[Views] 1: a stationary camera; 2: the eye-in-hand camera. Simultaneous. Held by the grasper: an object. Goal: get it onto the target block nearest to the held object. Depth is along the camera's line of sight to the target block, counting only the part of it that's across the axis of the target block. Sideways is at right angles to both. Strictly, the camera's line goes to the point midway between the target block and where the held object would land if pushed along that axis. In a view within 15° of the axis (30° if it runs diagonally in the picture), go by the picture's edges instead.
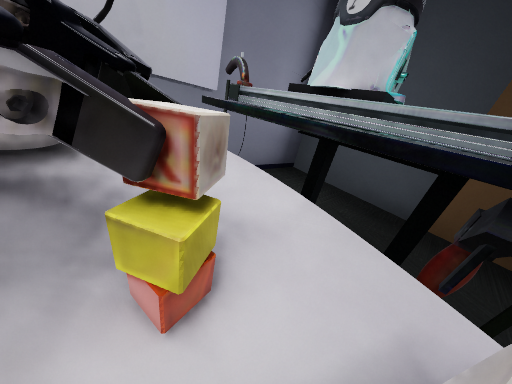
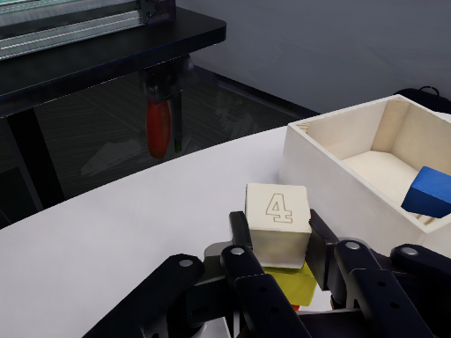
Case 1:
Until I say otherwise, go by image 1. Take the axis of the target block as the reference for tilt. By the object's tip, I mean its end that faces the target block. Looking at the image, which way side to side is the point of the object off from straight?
Right
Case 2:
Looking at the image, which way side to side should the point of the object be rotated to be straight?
Left
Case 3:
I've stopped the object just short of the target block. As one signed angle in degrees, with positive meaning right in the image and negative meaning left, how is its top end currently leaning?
-2°
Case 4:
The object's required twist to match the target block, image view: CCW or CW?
CW
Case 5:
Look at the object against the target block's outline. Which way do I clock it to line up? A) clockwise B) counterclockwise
A
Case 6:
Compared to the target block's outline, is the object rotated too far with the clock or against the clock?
against
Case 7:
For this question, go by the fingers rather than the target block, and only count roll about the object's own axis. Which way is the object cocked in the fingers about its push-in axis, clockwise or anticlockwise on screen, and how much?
clockwise, 7°
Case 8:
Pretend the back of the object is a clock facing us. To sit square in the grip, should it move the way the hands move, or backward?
It should move backward, 7°.
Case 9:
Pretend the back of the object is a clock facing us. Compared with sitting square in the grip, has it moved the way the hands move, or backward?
It has moved the way the hands move, 7°.
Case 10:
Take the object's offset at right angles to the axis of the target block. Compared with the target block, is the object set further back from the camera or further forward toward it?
Further back
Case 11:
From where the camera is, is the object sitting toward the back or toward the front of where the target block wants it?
back
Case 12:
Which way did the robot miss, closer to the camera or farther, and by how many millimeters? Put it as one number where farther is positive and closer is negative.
+9.7 mm
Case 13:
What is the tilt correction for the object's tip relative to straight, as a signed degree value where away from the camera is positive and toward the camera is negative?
+2°
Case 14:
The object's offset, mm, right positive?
3.7 mm
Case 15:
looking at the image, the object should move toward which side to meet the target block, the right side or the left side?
the left side
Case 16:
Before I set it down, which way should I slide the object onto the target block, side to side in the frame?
Left
